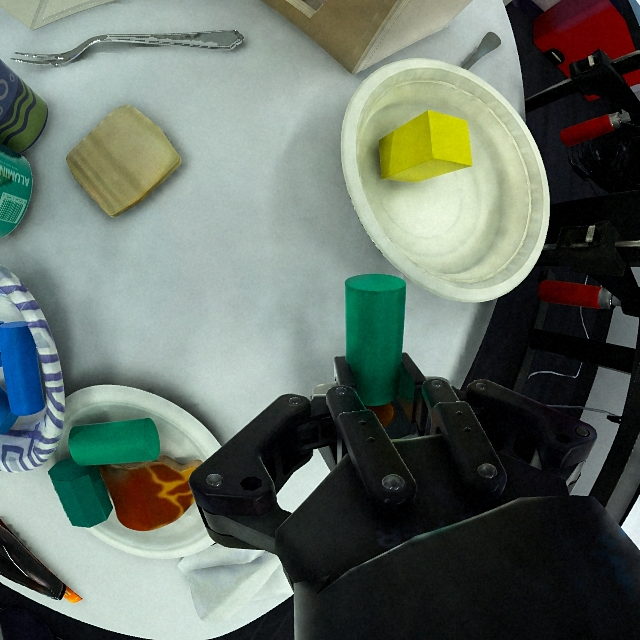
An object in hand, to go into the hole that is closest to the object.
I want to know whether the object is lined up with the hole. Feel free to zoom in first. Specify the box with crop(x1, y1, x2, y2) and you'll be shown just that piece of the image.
crop(290, 260, 520, 490)
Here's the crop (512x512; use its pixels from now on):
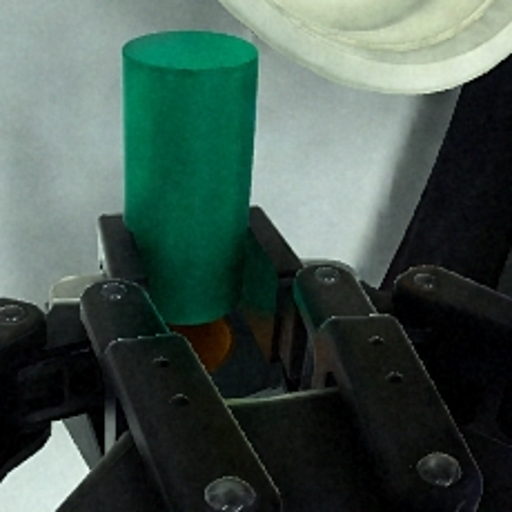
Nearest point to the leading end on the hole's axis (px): (170, 310)
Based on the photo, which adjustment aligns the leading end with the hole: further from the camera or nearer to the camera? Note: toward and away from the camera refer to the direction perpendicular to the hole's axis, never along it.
Nearer
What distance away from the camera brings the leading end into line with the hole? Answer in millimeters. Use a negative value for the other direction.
-8.2
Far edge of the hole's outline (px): (171, 299)
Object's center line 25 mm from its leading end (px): (186, 197)
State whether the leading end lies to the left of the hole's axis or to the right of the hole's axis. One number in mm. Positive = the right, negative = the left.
2.8
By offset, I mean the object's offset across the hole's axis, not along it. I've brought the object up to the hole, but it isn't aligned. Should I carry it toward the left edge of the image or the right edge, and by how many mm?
The left edge, 2.8 mm
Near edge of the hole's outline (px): (165, 377)
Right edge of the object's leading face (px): (242, 291)
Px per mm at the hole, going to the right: 4.2
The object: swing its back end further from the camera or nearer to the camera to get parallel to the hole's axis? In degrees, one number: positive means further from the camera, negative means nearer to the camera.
-1
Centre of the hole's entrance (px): (168, 335)
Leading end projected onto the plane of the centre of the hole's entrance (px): (181, 315)
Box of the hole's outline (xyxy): [106, 299, 230, 377]
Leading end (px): (183, 290)
